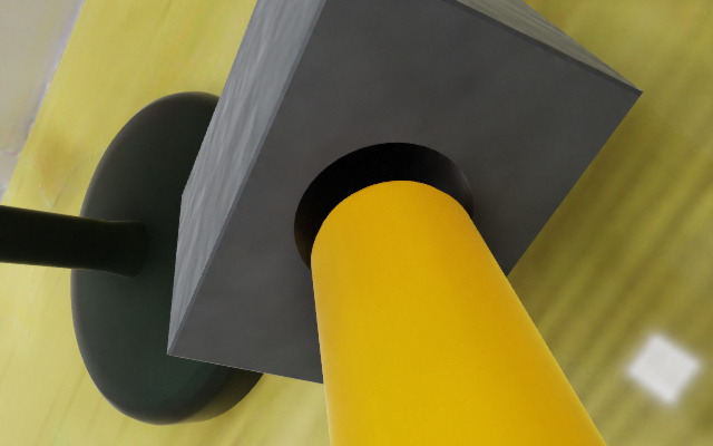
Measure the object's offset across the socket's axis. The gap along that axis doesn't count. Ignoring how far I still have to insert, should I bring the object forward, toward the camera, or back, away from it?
I should bring it forward.

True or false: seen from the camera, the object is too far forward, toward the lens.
False
